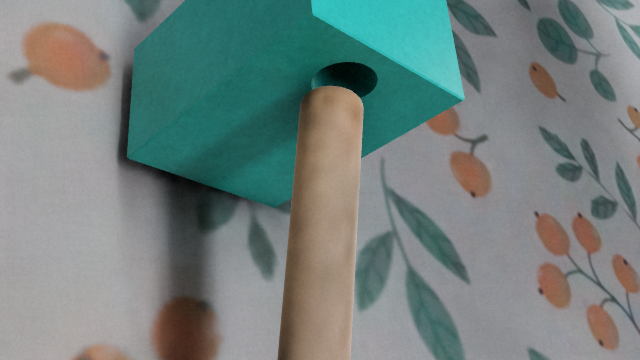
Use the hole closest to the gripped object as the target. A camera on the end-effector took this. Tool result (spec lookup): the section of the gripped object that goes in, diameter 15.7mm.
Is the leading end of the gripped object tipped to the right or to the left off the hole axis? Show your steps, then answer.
Leading end at (332, 92)
50 mm back along its center line: (319, 287)
If it were straight, that would be at (349, 280)
The difference has a component of 31.5 px to the left
At about 4.51 px/mm, that's 31.5 / 4.51 = 7.0 mm
Its tail end leans asin(7.0 / 50) = 8° that way, so its leading end points to the right
So: right

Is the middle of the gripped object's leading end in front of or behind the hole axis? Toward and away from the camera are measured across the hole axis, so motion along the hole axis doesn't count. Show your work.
Leading end at (332, 92), hole at (344, 82)
Gap along the axis ≈ 1.3 mm
Pushed straight in, it lands at (332, 88)
Its miss has a component of 4.5 px away from the viewer
Scale that way ≈ 2.35 px/mm
Offset = 4.5 / 2.35 = 1.9 mm
So: behind

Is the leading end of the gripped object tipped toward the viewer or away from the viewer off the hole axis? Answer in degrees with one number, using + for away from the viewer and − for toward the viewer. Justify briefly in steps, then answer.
If it were straight, the gripped object would be seen about 55° from end-on
It's seen about 61° from end-on
Its tail end leans 61 - 55 = 6° away from the viewer, so its leading end points toward the viewer
So: -6

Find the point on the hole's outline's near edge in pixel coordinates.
(342, 62)

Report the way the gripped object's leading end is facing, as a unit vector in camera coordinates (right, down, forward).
[0.07, -0.92, 0.38]

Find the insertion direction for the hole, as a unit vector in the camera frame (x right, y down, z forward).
[-0.06, -0.88, 0.48]
